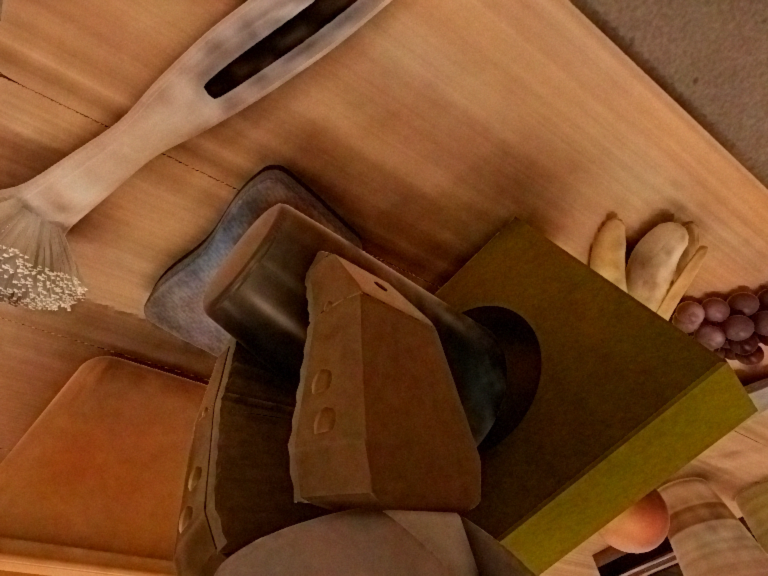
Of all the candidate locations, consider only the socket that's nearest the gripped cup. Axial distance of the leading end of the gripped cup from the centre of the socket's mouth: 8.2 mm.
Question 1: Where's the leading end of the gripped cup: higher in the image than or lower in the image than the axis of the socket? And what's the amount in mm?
14.3 mm lower
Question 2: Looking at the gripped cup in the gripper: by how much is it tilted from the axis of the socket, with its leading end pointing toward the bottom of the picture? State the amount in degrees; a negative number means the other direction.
0
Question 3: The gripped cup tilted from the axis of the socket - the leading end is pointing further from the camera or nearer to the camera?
nearer
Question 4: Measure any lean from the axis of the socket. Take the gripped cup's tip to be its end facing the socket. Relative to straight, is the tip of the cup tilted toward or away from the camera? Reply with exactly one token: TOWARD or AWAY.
TOWARD
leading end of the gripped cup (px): x=437, y=394
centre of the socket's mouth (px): x=465, y=375
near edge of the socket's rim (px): x=525, y=414
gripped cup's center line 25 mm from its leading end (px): x=399, y=367
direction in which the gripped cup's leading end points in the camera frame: [0.71, 0.56, 0.43]
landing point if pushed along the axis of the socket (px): x=448, y=401
